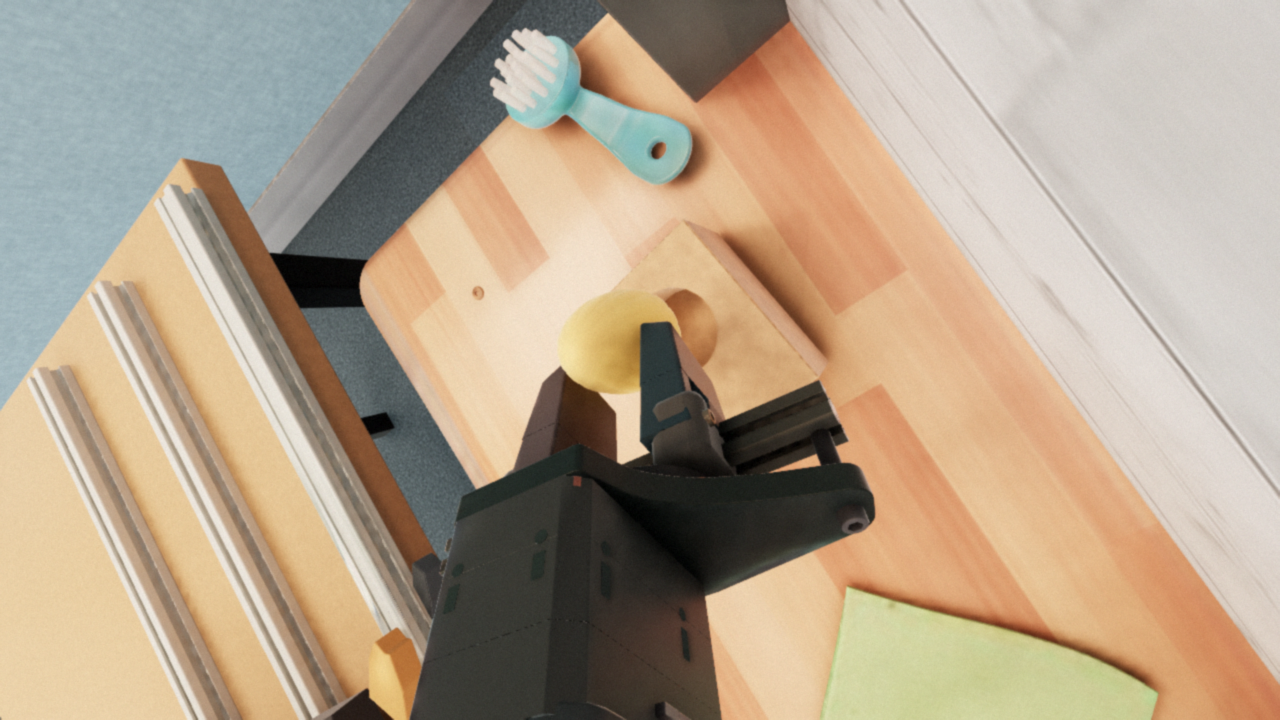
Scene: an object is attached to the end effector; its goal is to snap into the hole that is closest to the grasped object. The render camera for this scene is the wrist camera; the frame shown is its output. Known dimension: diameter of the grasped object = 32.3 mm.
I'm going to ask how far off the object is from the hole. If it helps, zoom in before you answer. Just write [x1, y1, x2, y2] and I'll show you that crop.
[520, 210, 760, 450]
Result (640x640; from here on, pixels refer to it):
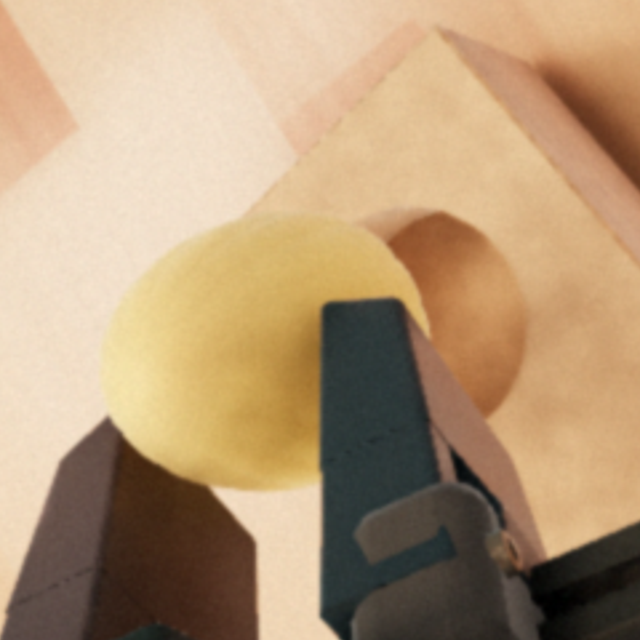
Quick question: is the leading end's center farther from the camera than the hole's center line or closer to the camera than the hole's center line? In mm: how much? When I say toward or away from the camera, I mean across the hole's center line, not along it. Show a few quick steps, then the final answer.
Leading end at (299, 347), hole at (408, 328)
Gap along the axis ≈ 32.0 mm
Pushed straight in, it lands at (387, 331)
Its miss has a component of 20.8 px farther from the camera
Scale that way ≈ 6.85 px/mm
Offset = 20.8 / 6.85 = 3.0 mm
So: 3.0 mm farther
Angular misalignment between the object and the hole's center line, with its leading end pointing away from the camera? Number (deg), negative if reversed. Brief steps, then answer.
Leading end at (299, 347)
30 mm back along its center line: (200, 365)
If it were straight, that would be at (186, 367)
The difference has a component of 14.5 px closer to the camera
At about 8.84 px/mm, that's 14.5 / 8.84 = 1.6 mm
Its back end leans asin(1.6 / 30) = 3° that way, so its leading end points farther from the camera
So: 3
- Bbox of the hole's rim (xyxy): [297, 207, 525, 447]
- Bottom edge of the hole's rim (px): (429, 446)
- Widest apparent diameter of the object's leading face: 272 px
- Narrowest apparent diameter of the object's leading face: 254 px
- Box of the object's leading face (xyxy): [174, 210, 431, 481]
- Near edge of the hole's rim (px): (524, 306)
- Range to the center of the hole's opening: 21.3 cm
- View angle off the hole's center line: 19 deg
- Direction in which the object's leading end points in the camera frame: [0.32, -0.09, 0.94]
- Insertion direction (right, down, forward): [0.37, -0.10, 0.92]
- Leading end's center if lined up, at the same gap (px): (322, 343)
